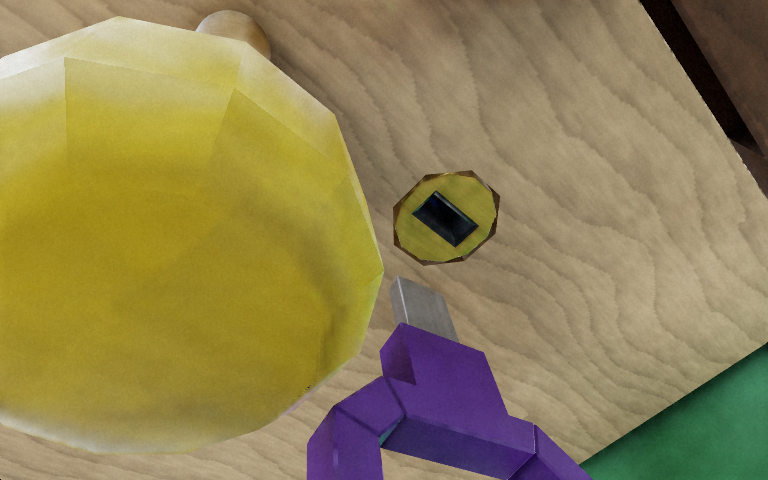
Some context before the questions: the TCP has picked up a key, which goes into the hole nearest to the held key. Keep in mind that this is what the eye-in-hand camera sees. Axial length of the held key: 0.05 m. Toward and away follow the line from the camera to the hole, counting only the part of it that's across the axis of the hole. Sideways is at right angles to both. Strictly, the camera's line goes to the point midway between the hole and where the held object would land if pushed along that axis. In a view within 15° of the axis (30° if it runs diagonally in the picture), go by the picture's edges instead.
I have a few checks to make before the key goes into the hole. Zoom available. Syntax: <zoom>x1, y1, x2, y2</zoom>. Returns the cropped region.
<zoom>260, 110, 600, 450</zoom>
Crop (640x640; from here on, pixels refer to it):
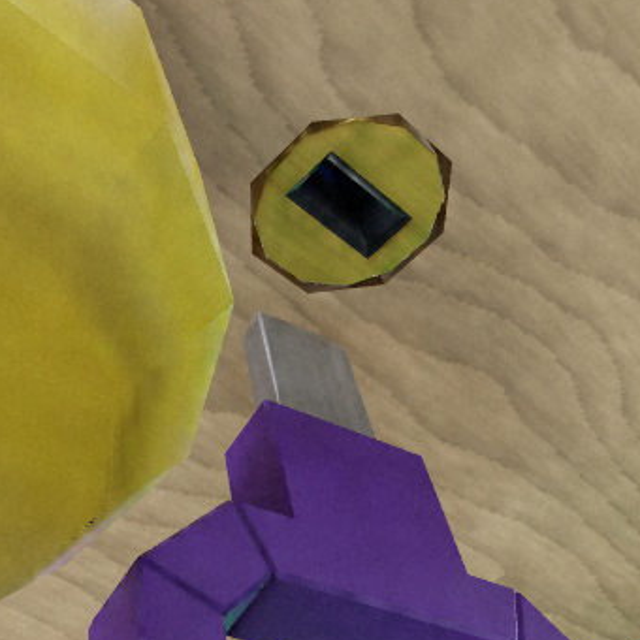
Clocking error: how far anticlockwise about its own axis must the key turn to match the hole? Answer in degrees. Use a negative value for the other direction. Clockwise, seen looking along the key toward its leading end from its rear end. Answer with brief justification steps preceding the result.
Across its leading end, its midline runs from x=248, y=313 to x=329, y=345
Matched to the hole, that would run from x=256, y=304 to x=322, y=353
So it's rolled about 15° anticlockwise
=> -15
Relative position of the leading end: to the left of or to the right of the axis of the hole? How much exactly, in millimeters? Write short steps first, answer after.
Leading end at x=290, y=329, hole at x=349, y=208
Gap along the axis ≈ 10.7 mm
Pushed straight in, it lands at x=265, y=258
Its miss has a component of 96.1 px to the left
Scale that way ≈ 10.57 px/mm
Offset = 96.1 / 10.57 = 9.1 mm
=> 9.1 mm left
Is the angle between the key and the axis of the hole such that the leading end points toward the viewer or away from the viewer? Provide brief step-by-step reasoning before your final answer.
If it were straight, the key would be seen about 42° from end-on
It's seen about 38° from end-on
Its rear end leans 42 - 38 = 4° toward the viewer, so its leading end points away from the viewer
=> Away
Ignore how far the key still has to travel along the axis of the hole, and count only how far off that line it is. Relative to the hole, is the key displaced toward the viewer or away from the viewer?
Away from the viewer
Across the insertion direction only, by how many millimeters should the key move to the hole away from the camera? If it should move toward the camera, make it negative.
-1.7 mm
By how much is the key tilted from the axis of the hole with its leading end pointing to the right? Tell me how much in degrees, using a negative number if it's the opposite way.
2
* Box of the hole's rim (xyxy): [293, 158, 402, 250]
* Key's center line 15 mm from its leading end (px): x=324, y=452
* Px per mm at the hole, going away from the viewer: 8.5
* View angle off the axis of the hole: 37°
